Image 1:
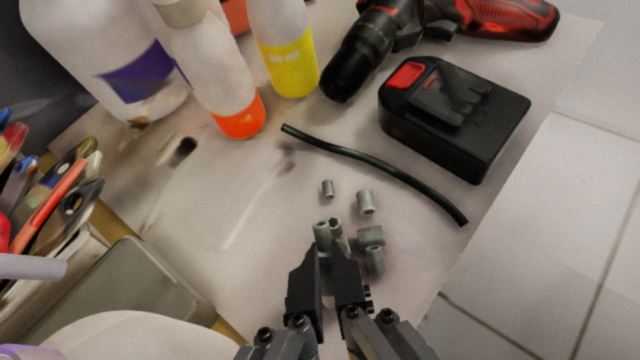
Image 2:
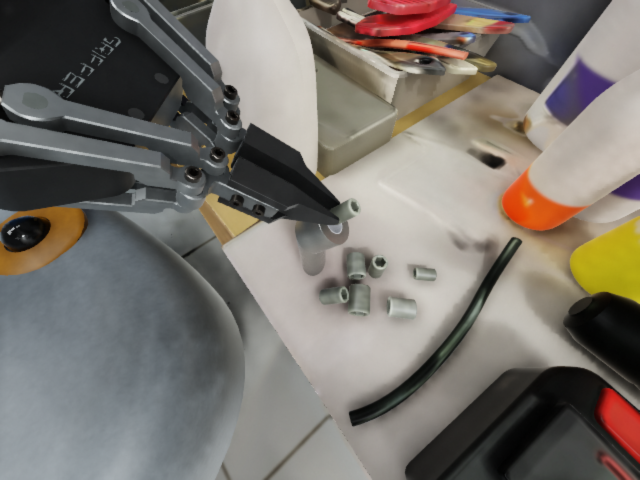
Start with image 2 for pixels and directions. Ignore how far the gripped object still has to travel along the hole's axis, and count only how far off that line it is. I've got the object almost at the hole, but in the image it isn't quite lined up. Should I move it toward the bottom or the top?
bottom

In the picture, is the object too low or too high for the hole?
It's too high in the picture.

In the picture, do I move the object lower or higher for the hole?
Move it lower in the picture.

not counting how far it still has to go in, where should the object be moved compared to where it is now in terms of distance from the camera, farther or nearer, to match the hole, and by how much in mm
farther, 4 mm

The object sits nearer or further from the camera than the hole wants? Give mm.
Nearer, 4 mm.
